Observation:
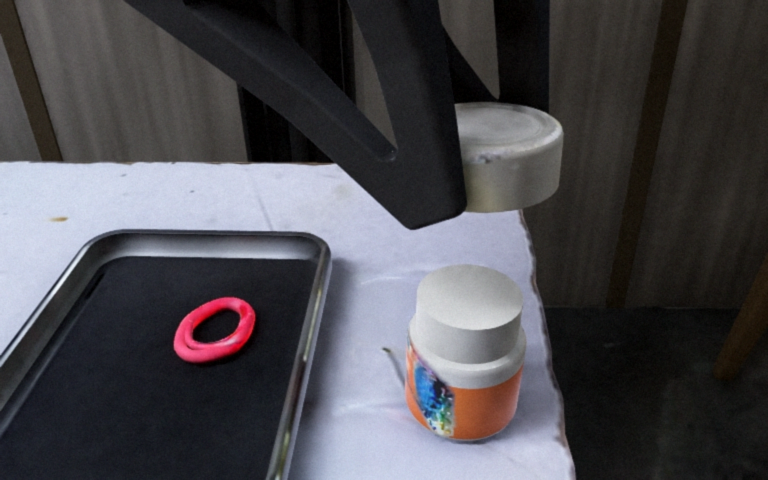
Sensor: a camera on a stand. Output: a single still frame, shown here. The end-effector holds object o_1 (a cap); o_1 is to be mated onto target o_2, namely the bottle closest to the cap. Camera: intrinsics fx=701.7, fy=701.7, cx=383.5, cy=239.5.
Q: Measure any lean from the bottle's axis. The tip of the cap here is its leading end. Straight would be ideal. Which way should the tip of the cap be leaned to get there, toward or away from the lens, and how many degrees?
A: Away from the lens, 5°
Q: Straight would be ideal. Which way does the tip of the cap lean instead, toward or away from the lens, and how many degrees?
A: Toward the lens, 5°
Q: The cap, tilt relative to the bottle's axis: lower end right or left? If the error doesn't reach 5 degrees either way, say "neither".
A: neither
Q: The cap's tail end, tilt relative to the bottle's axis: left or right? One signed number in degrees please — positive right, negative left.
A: -3
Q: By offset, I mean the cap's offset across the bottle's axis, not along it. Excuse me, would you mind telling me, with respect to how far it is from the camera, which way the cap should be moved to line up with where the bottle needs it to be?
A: Nearer the camera
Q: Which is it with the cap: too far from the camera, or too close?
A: Too far from the camera, 1.7 mm.
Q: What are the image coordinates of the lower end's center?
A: (480, 181)
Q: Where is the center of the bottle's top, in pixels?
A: (469, 295)
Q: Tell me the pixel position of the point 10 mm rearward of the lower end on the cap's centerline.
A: (480, 135)
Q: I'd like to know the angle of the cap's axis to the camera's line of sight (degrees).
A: 67 degrees
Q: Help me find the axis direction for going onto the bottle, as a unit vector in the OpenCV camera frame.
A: [0.02, 0.83, 0.55]
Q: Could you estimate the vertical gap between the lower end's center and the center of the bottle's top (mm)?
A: 28.8 mm
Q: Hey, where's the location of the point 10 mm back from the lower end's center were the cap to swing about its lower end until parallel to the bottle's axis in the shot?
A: (482, 137)
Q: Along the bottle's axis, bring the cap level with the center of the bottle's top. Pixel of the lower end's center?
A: (473, 291)
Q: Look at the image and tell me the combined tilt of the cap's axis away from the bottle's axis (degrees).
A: 6 degrees
